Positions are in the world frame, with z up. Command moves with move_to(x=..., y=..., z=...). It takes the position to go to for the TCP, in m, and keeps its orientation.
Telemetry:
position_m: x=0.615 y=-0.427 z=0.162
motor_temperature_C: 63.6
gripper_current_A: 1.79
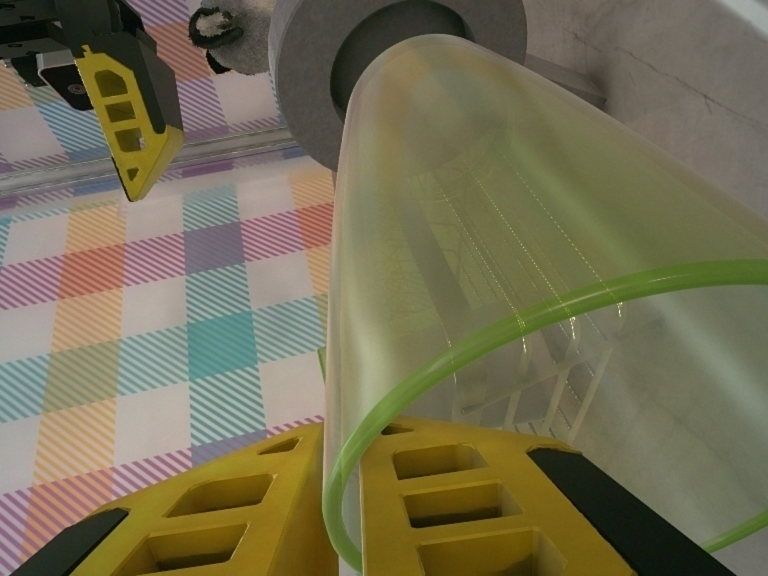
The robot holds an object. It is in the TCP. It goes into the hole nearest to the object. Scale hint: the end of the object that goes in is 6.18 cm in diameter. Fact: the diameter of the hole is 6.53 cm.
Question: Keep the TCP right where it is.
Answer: move_to(x=0.615, y=-0.427, z=0.162)

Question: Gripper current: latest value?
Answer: 1.79 A
